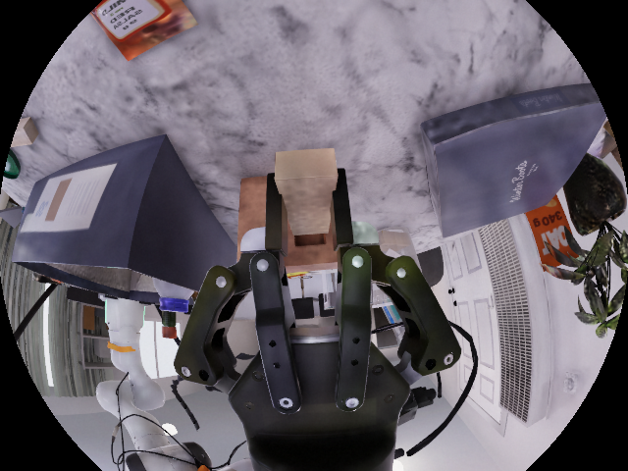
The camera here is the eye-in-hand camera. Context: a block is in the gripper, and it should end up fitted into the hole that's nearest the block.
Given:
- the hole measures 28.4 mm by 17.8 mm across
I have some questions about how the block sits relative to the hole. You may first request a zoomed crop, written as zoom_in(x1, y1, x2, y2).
zoom_in(220, 100, 400, 280)
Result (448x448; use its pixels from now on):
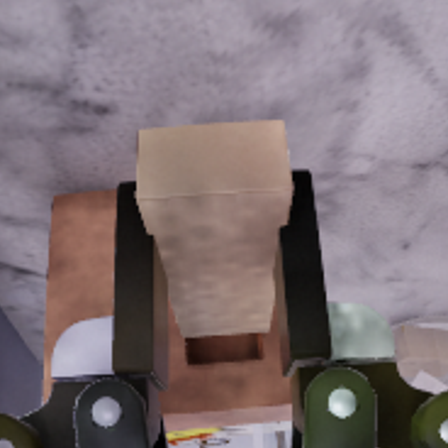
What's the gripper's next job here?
Swing the block's rear end 3 deg to the right and 5 deg further from the camera, pivoting on its leading end. Move the block 7.5 mm further from the camera. Then slide it straight in.
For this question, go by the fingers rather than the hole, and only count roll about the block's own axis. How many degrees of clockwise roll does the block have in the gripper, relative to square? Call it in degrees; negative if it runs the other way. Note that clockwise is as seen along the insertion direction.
-1
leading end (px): [224, 311]
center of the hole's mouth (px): [223, 339]
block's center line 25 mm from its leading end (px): [221, 277]
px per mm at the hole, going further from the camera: 2.5
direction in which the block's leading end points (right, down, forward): [0.01, 0.29, 0.96]
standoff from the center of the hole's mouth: 41.7 mm
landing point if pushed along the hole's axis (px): [220, 358]
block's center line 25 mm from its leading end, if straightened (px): [227, 269]
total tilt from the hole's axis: 6 deg
